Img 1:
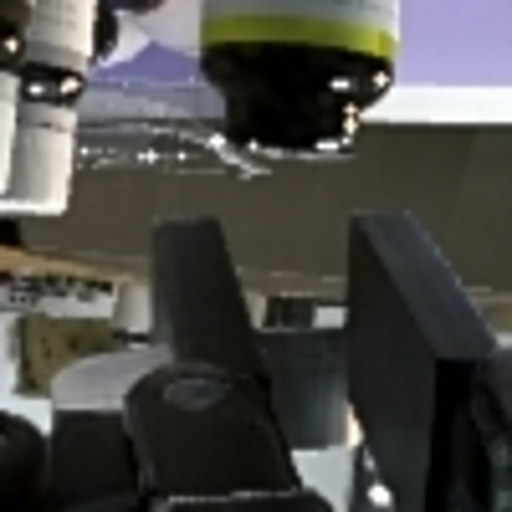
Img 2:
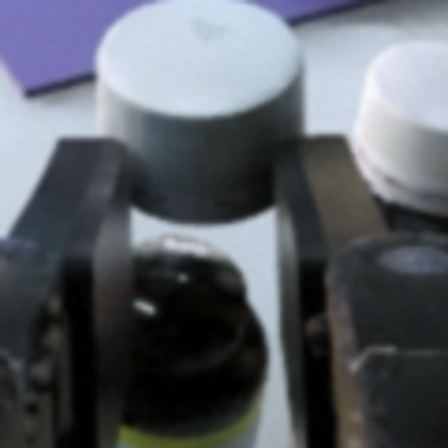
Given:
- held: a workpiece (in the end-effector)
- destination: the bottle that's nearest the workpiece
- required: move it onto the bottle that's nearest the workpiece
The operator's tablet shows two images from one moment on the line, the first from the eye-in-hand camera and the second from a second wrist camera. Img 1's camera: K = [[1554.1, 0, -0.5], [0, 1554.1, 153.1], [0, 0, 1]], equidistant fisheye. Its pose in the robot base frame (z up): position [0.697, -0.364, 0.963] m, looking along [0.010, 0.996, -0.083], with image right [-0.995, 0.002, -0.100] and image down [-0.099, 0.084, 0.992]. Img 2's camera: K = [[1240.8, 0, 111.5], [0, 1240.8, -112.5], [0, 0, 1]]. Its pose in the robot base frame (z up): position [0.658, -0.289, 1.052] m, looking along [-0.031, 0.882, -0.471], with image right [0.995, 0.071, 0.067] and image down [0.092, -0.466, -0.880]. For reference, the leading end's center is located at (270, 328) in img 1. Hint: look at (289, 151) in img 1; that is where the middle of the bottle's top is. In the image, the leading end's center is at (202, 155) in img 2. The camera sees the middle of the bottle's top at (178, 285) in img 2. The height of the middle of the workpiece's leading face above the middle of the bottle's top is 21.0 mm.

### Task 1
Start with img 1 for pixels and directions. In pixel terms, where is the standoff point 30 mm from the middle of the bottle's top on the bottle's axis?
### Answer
(265, 405)
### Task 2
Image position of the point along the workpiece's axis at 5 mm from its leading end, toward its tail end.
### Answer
(271, 371)
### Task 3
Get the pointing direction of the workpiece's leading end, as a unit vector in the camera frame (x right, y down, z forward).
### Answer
[-0.02, -0.99, 0.10]
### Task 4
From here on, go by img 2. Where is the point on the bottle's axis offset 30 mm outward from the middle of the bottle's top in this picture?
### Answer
(204, 76)
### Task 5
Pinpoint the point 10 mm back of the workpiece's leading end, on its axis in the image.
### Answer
(200, 80)
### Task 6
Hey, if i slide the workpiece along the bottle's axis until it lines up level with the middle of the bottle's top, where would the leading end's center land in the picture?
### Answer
(184, 298)
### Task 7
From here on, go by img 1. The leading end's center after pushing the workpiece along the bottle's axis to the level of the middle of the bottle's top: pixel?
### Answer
(286, 149)
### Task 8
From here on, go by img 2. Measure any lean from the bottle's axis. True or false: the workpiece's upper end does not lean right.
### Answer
true
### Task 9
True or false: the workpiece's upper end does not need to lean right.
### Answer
false
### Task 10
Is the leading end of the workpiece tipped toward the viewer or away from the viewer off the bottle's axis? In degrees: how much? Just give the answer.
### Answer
1° away
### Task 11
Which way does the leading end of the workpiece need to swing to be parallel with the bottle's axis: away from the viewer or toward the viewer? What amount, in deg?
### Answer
1° toward
